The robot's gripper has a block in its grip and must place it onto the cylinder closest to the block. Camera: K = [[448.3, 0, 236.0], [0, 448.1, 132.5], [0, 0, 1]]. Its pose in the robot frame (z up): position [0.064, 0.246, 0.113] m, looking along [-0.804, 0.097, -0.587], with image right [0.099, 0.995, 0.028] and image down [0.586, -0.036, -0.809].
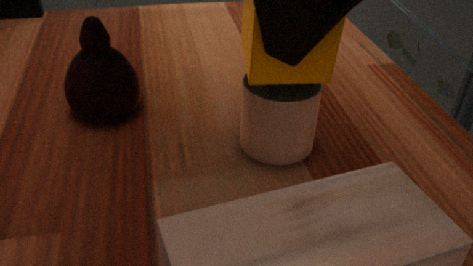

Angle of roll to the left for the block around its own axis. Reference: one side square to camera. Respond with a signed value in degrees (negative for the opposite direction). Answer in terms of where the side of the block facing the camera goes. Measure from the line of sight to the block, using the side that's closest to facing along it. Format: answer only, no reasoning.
-14
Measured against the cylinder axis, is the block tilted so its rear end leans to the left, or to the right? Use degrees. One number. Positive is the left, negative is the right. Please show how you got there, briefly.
Bottom at [283, 61]
10 mm back along its center line: [286, 38]
If it were straight, that would be at [285, 36]
The difference has a component of 1.0 px to the right
At about 2.78 px/mm, that's 1.0 / 2.78 = 0.4 mm
Its rear end leans asin(0.4 / 10) = 2° that way, so its bottom points to the left
Answer: -2
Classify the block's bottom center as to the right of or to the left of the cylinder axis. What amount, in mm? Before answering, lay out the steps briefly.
Bottom at [283, 61], cylinder at [282, 81]
Gap along the axis ≈ 7.2 mm
Pushed straight on, it lands at [281, 78]
Its miss has a component of 0.8 px to the left
Scale that way ≈ 2.62 px/mm
Offset = 0.8 / 2.62 = 0.3 mm
Answer: Left, 0.3 mm
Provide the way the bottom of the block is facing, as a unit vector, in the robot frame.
[-0.15, 0.00, -0.99]
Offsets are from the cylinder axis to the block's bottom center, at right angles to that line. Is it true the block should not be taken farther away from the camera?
Yes
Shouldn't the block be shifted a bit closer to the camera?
Yes
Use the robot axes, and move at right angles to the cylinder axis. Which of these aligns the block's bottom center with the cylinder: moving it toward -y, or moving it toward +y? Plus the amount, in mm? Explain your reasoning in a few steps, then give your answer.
Move to the right ≈ 0.3 mm, along [0.23, 0.97, 0.00]
Move away from the viewer ≈ -2.3 mm, along [-0.97, 0.23, 0.00]
y: 0.3 × 0.97 + -2.3 × 0.23 = -0.2 mm
Answer: -y, 0.2 mm
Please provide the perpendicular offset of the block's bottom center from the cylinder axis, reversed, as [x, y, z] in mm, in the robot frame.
[2.3, -0.2, 0.0]
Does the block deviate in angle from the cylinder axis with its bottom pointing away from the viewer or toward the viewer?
Away
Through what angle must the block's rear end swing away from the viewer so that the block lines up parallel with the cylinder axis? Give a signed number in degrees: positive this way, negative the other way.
9
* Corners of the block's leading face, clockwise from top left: [240, 41], [313, 39], [330, 84], [248, 86]
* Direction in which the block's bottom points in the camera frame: [-0.04, 0.71, 0.70]
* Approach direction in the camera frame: [-0.03, 0.81, 0.59]
